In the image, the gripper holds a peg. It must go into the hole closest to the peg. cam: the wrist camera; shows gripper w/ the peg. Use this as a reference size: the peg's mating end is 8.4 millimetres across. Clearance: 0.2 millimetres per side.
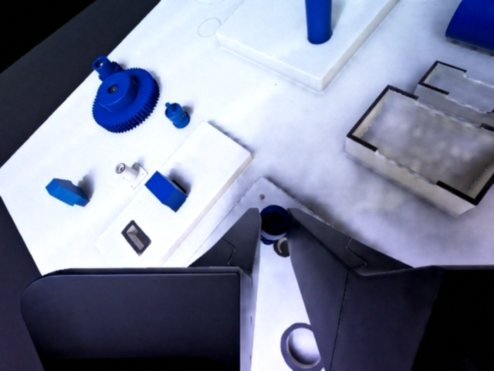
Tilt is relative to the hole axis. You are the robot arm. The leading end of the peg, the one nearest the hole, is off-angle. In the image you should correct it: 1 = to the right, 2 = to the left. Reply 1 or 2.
1

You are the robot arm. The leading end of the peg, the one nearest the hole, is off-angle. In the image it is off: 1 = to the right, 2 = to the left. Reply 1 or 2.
2

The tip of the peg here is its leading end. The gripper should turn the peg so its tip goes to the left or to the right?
So the tip goes to the right.

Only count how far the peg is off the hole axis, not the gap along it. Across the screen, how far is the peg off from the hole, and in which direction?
6 mm to the left

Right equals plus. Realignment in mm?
6 mm

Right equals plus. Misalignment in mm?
-6 mm

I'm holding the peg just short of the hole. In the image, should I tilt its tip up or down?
Up

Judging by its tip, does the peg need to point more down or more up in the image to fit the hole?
up

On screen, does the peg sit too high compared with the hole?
Yes

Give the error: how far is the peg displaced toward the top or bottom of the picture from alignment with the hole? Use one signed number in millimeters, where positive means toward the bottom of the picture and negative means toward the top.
-2 mm

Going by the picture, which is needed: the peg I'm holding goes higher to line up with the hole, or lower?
lower
